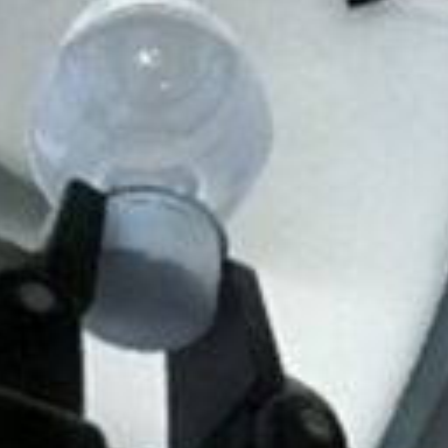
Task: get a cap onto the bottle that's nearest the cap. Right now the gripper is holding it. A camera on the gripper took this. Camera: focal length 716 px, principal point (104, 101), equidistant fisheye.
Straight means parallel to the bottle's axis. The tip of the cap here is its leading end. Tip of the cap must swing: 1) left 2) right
1

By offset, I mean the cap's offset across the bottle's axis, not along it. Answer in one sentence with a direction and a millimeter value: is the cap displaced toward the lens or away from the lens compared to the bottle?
It is displaced 1.6 mm toward the lens.

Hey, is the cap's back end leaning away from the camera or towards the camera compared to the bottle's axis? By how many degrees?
16° away

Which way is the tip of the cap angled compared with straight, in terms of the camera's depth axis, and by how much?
Toward the camera, 16°
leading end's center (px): (152, 239)
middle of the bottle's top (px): (149, 182)
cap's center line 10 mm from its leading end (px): (142, 279)
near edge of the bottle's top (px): (149, 131)
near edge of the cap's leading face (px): (147, 179)
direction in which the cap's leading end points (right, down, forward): [0.20, -0.52, 0.83]
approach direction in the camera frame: [0.06, -0.27, 0.96]
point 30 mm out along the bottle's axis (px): (150, 243)
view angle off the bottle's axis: 22°
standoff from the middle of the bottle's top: 31.6 mm
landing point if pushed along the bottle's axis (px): (151, 175)
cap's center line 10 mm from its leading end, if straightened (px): (152, 266)
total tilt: 18°
